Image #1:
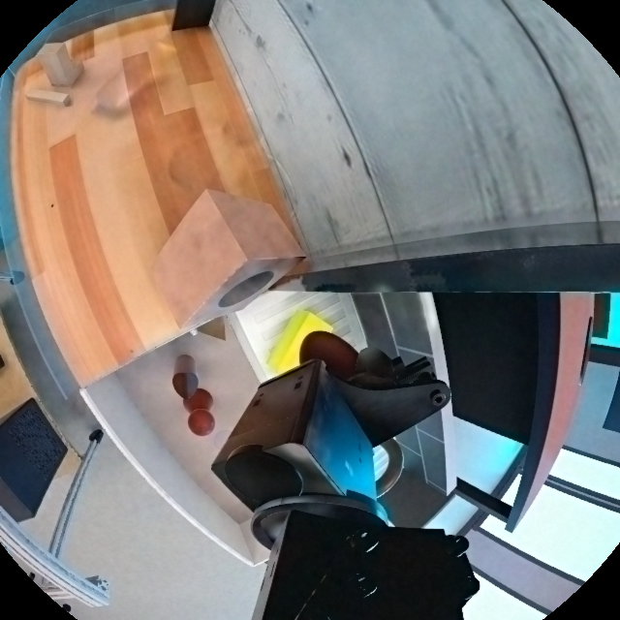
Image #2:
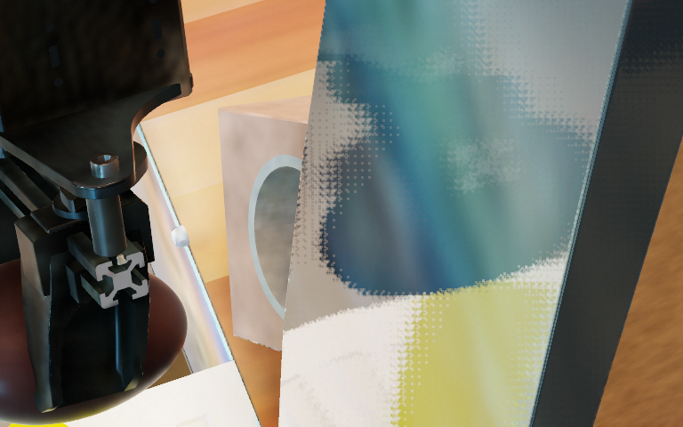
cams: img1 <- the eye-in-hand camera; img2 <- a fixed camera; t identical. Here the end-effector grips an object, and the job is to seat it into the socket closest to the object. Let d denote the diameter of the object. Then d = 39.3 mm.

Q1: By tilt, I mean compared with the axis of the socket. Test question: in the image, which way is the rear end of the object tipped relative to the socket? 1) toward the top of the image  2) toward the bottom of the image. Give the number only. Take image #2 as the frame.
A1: 1
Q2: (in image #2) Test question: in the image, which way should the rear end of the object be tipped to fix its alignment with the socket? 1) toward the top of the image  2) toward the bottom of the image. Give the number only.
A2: 2
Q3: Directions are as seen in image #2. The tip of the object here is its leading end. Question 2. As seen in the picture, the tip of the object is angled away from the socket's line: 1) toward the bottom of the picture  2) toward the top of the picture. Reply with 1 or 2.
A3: 1
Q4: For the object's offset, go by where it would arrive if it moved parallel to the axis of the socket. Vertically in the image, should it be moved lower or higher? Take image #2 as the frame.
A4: Higher
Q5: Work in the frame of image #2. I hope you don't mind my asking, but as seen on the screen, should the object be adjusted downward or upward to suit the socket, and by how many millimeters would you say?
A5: Upward, 13.2 mm
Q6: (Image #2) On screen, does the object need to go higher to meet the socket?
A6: Yes
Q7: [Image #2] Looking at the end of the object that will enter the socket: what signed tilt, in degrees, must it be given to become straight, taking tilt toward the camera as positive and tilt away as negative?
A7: 2.0°
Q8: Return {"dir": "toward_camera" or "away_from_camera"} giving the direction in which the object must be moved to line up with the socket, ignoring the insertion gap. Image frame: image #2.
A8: {"dir": "away_from_camera"}
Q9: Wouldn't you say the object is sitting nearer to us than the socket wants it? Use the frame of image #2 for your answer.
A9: Yes
